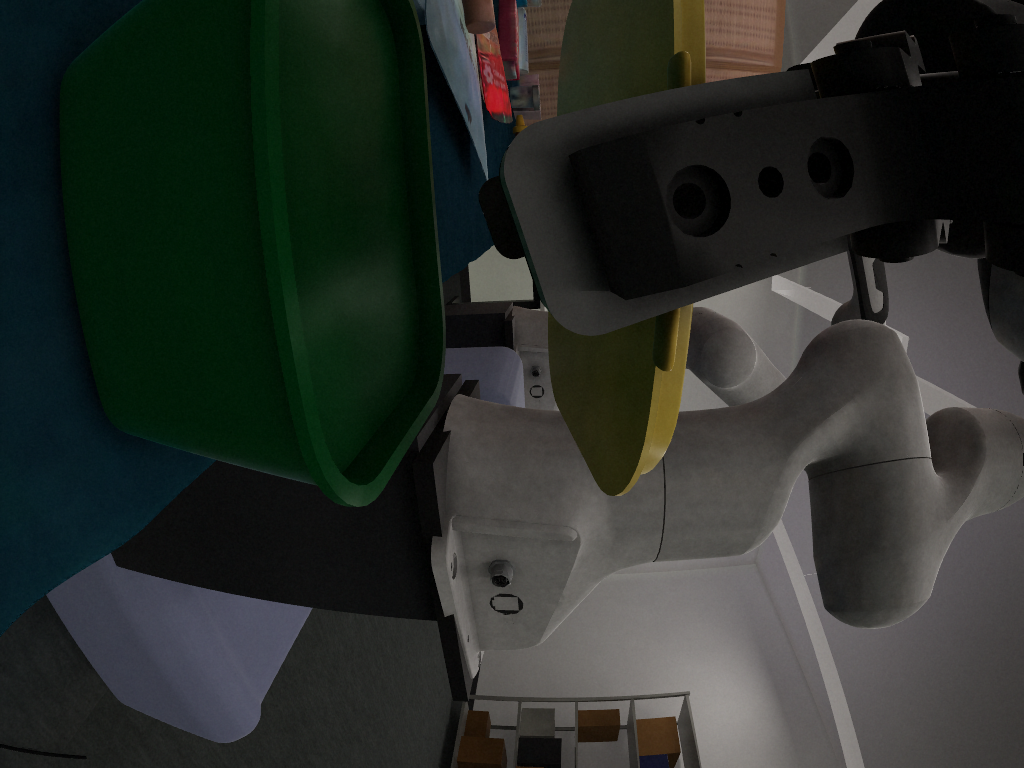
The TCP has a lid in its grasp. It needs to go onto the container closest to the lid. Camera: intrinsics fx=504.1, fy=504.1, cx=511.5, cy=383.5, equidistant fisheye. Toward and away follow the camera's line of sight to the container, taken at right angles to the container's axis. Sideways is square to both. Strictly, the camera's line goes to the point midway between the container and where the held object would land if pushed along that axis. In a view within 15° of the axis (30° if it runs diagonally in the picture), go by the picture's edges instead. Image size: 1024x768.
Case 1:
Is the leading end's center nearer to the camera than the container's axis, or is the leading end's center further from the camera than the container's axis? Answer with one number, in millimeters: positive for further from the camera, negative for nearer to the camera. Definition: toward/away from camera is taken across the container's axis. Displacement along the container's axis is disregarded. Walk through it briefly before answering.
Leading end at (588, 192), container at (384, 186)
Gap along the axis ≈ 34.4 mm
Pushed straight on, it lands at (405, 204)
Its miss has a component of 19.3 px further from the camera
Scale that way ≈ 1.68 px/mm
Offset = 19.3 / 1.68 = 11.5 mm
So: 11.5

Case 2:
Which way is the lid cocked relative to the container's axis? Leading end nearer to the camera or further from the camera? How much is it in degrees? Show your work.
Leading end at (588, 192)
10 mm back along its center line: (640, 197)
If it were straight, that would be at (642, 192)
The difference has a component of 1.6 px further from the camera
At about 0.91 px/mm, that's 1.6 / 0.91 = 1.8 mm
Its back end leans asin(1.8 / 10) = 10° that way, so its leading end points nearer to the camera
So: nearer, 10°

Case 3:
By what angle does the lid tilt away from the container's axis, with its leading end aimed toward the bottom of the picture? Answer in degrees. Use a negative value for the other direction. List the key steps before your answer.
Leading end at (588, 192)
10 mm back along its center line: (640, 197)
If it were straight, that would be at (642, 192)
The difference has a component of 5.2 px toward the bottom of the picture
At about 5.28 px/mm, that's 5.2 / 5.28 = 1.0 mm
Its back end leans asin(1.0 / 10) = 6° that way, so its leading end points toward the top of the picture
So: -6

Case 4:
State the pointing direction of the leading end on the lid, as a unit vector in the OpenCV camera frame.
[-1.00, 0.00, -0.10]
